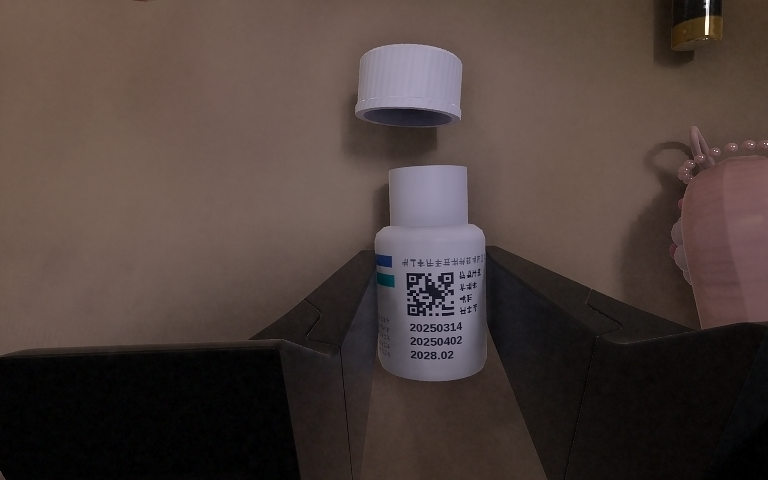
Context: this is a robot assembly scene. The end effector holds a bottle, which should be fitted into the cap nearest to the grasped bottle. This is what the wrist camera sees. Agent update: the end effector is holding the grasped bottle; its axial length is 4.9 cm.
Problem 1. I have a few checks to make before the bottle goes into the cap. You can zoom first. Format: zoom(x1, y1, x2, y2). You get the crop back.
zoom(290, 0, 660, 370)
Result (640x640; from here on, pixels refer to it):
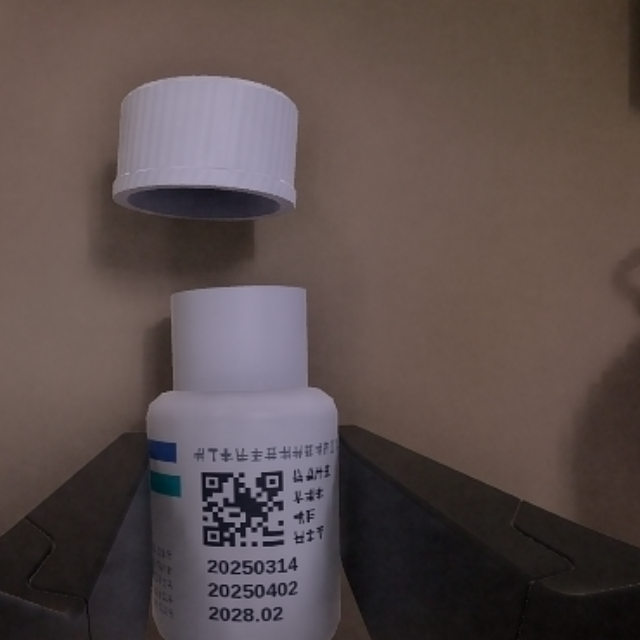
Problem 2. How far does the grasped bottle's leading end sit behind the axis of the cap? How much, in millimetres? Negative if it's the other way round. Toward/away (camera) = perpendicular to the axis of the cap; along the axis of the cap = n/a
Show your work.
Leading end at (237, 293), cap at (203, 204)
Gap along the axis ≈ 11.5 mm
Pushed straight in, it lands at (243, 210)
Its miss has a component of 3.8 px away from the viewer
Scale that way ≈ 1.36 px/mm
Offset = 3.8 / 1.36 = 2.8 mm
So: 2.8
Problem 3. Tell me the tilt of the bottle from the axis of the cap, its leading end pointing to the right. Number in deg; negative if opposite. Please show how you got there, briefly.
Leading end at (237, 293)
30 mm back along its center line: (242, 503)
If it were straight, that would be at (223, 501)
The difference has a component of 19.0 px to the right
At about 6.94 px/mm, that's 19.0 / 6.94 = 2.7 mm
Its tail end leans asin(2.7 / 30) = 5° that way, so its leading end points to the left
So: -5
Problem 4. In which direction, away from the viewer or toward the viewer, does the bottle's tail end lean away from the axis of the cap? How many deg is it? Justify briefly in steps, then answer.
If it were straight, the bottle would be seen about 86° from end-on
It's seen about 85° from end-on
Its tail end leans 86 - 85 = 1° toward the viewer, so its leading end points away from the viewer
So: Toward, 1°
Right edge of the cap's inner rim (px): (281, 208)
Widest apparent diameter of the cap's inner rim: 155 px
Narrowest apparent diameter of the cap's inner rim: 30 px
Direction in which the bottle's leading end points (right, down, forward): [-0.03, -1.00, -0.07]
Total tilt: 5°
